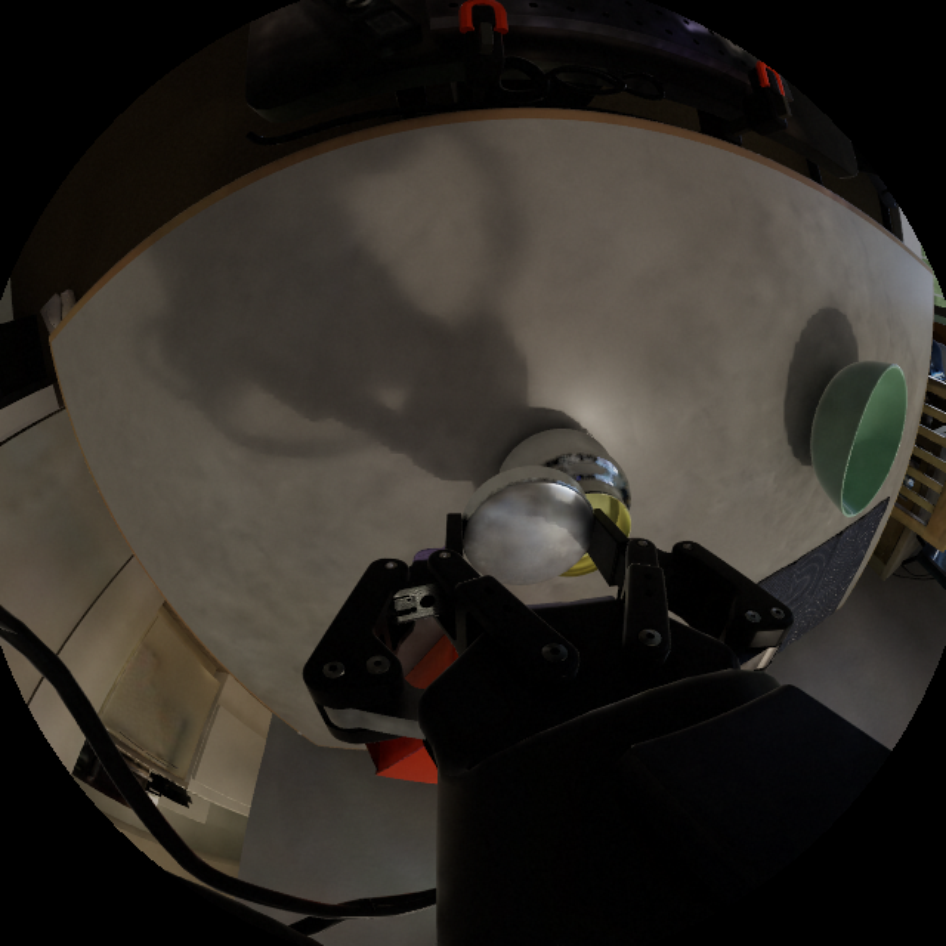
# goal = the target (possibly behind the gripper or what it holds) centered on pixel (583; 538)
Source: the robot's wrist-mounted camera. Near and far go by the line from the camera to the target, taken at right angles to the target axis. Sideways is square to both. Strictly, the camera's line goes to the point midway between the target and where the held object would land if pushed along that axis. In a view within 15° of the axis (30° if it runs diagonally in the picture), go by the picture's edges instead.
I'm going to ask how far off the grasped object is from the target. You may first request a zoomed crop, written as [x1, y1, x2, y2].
[300, 300, 660, 660]
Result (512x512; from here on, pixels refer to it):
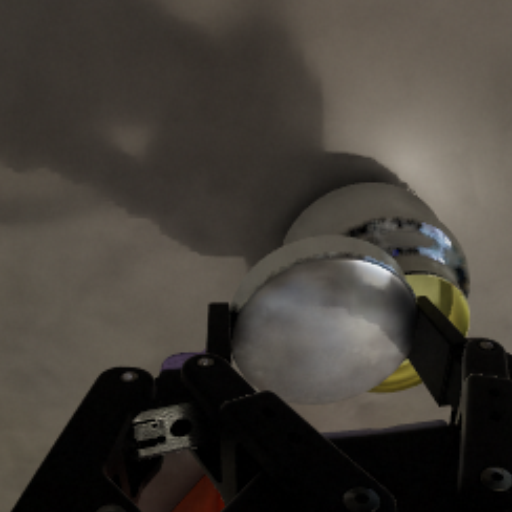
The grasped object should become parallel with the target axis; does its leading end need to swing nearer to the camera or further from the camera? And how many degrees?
1° further
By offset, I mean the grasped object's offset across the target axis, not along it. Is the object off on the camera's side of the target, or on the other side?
the camera's side
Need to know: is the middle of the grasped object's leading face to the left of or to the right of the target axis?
left
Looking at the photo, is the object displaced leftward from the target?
Yes
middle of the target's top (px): (402, 338)
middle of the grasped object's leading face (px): (321, 316)
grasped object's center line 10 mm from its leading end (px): (326, 334)
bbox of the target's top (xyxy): [328, 273, 469, 394]
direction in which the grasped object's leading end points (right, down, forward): [-0.05, -0.48, 0.88]
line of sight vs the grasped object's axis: 39°
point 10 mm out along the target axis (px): (410, 355)
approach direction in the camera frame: [-0.06, -0.45, 0.89]
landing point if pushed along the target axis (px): (320, 314)
